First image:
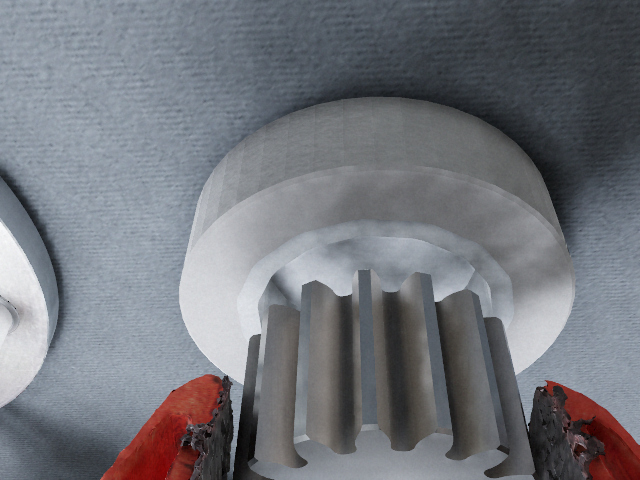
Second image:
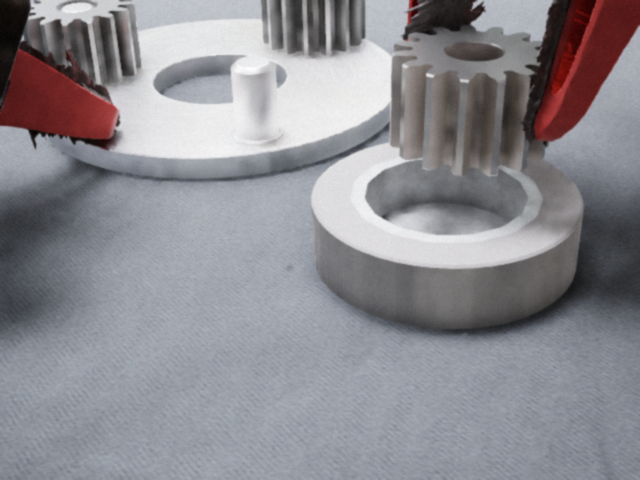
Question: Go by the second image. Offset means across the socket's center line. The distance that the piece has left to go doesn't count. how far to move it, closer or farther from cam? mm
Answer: closer, 5 mm

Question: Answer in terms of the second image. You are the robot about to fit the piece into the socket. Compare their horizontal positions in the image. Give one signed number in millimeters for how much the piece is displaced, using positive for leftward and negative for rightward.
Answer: -5 mm
